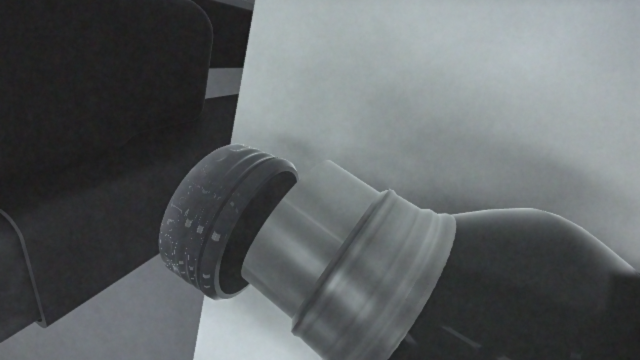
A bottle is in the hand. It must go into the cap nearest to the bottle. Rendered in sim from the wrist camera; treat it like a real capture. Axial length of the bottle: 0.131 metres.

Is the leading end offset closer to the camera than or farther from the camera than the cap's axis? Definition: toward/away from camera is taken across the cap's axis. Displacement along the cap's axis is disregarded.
closer
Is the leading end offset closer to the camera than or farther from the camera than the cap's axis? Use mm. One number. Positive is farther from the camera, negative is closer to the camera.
-5.5
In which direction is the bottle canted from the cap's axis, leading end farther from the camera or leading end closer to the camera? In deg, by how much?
closer, 4.2°
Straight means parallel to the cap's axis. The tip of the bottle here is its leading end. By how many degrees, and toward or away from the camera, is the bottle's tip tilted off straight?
4.2 degrees, toward the camera.
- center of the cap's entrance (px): (264, 231)
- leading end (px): (291, 219)
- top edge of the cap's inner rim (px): (294, 174)
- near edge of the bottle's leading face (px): (275, 207)
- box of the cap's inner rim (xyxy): [218, 171, 297, 294]
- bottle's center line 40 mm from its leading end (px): (441, 330)
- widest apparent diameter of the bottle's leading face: 146 px
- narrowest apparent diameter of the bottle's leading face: 32 px
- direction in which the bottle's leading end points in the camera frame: [-0.80, -0.55, 0.22]
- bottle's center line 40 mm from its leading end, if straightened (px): (460, 300)
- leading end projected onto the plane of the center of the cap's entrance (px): (268, 207)
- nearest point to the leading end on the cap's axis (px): (286, 242)
